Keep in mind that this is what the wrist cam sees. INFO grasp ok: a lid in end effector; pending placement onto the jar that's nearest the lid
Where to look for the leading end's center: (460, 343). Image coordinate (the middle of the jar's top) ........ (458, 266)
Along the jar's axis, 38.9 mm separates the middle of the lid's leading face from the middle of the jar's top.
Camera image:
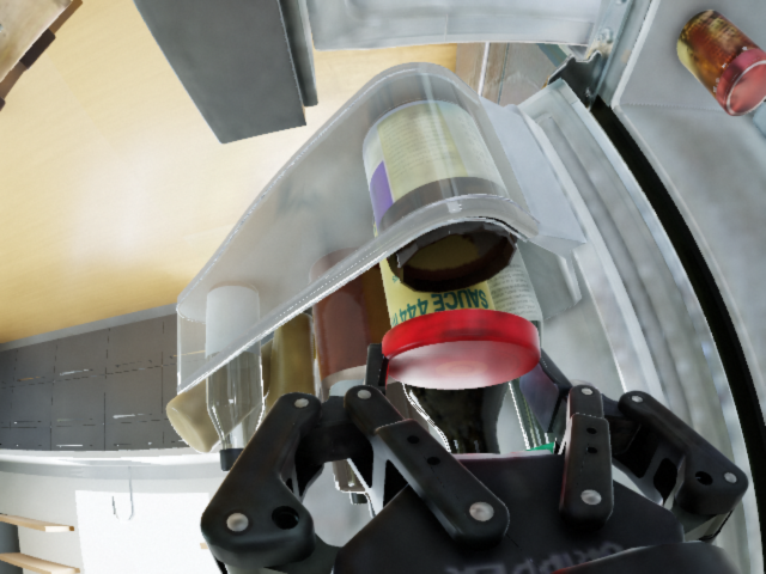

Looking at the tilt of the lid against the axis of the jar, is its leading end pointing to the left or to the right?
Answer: right
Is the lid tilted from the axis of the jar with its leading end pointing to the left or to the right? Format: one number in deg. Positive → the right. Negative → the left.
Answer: 10
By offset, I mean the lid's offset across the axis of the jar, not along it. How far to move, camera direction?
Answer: 10 mm away from the camera.
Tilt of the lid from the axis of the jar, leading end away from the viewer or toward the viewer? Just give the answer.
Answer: away
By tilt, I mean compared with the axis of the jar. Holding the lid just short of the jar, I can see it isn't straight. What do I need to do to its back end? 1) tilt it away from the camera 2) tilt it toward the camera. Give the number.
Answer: 1
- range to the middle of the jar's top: 18.5 cm
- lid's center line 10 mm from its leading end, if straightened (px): (466, 366)
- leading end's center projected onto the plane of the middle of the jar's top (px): (438, 262)
